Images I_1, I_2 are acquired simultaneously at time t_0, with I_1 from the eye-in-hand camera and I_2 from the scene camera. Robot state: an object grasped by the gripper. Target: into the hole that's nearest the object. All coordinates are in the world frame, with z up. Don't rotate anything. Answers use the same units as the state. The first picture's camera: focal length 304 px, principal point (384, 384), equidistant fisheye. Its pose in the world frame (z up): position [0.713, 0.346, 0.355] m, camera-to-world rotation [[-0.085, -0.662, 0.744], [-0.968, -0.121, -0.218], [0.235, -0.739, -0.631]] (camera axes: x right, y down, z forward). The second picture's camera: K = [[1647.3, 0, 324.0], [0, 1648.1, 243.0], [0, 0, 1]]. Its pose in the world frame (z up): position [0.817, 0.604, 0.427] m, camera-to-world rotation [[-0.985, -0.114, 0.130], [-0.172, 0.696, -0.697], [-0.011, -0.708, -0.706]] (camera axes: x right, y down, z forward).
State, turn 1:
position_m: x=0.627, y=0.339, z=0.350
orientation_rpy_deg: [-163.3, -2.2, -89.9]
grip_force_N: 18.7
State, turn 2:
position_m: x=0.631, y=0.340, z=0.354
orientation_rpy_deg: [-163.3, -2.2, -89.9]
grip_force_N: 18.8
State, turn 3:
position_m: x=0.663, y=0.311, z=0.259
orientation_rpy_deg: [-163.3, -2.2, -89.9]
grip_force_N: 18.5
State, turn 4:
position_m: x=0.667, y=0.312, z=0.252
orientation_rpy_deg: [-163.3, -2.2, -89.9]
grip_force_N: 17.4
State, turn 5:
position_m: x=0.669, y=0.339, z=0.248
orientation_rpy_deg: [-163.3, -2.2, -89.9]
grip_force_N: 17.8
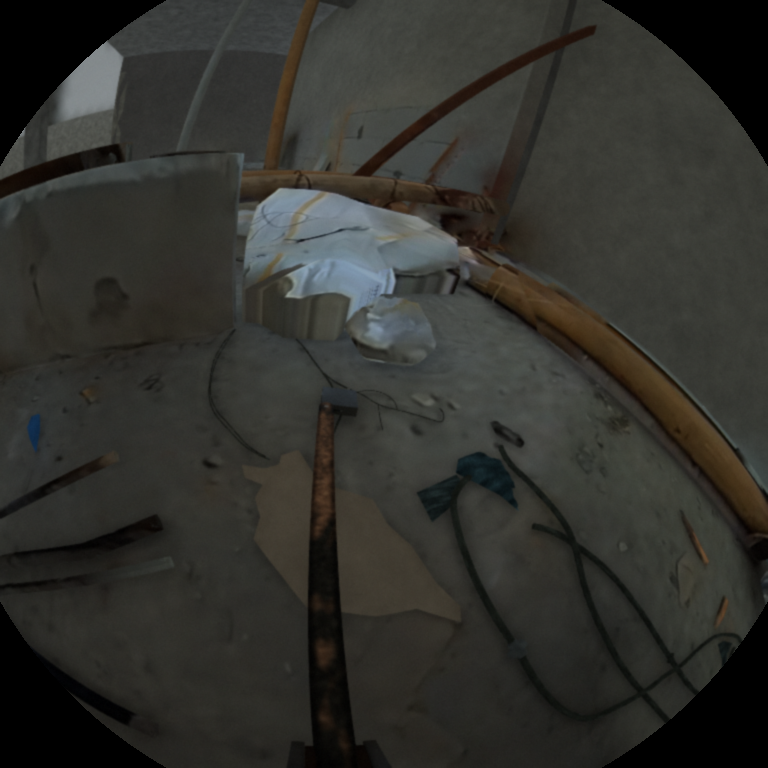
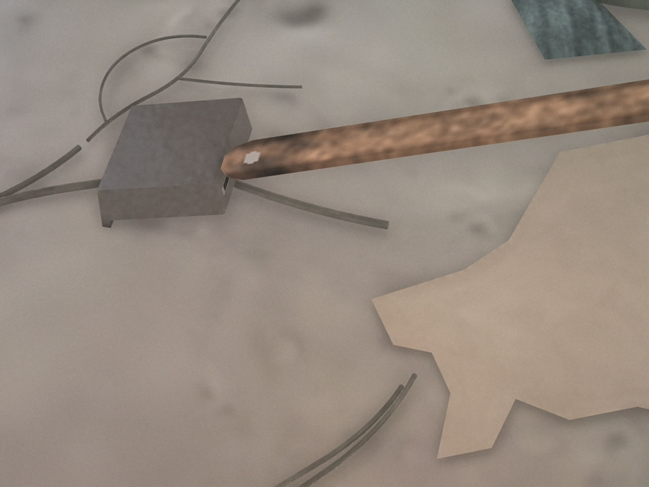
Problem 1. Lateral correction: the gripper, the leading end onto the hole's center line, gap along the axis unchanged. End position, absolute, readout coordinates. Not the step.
x=0.667, y=0.333, z=0.241
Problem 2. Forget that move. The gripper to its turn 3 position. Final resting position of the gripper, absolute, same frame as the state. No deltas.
x=0.663, y=0.311, z=0.259
